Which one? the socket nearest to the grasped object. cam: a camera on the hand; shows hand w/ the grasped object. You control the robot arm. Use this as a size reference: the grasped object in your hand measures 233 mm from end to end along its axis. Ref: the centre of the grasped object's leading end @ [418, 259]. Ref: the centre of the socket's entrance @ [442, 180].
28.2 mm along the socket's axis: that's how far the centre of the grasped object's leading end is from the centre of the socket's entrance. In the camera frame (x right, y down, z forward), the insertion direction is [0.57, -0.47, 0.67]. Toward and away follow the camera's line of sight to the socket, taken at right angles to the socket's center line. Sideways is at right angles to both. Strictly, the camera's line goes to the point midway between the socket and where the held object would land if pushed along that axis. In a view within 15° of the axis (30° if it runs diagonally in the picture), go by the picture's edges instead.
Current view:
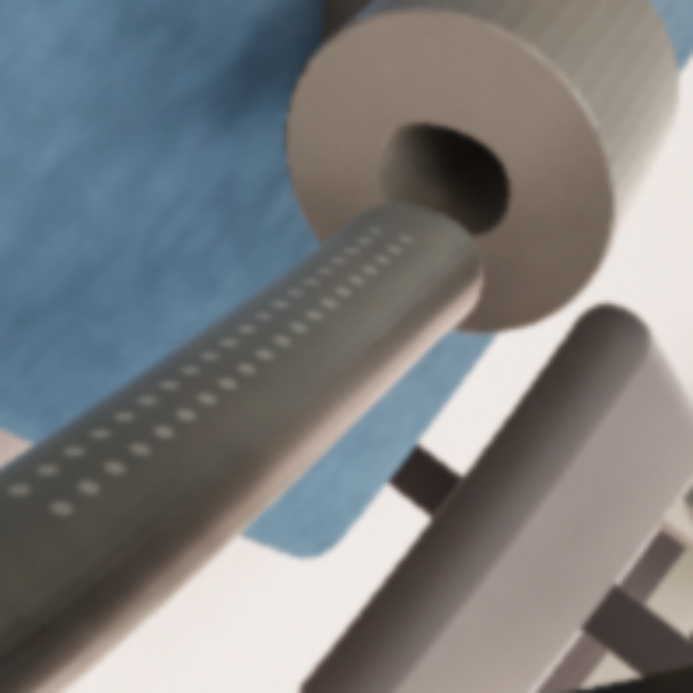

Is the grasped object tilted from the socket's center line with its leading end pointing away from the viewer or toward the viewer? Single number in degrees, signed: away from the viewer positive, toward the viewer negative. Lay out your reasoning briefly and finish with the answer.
If it were straight, the grasped object would be seen about 39° from end-on
It's seen about 27° from end-on
Its tail end leans 39 - 27 = 12° toward the viewer, so its leading end points away from the viewer
=> 12

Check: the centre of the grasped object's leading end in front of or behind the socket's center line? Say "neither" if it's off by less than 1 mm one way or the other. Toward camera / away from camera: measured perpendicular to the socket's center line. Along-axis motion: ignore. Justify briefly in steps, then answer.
Leading end at [418, 259], socket at [442, 180]
Gap along the axis ≈ 28.2 mm
Pushed straight in, it lands at [480, 180]
Its miss has a component of 24.4 px toward the viewer
Scale that way ≈ 4.64 px/mm
Offset = 24.4 / 4.64 = 5.3 mm
=> in front

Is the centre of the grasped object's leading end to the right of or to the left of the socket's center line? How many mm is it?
right, 5.2 mm

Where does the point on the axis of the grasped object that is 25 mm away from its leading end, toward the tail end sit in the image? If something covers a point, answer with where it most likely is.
[357, 311]

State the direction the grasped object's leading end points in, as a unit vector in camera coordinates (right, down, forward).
[0.56, -0.28, 0.78]

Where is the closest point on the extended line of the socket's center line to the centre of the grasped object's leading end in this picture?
[377, 257]

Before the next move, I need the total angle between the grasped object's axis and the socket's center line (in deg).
13°
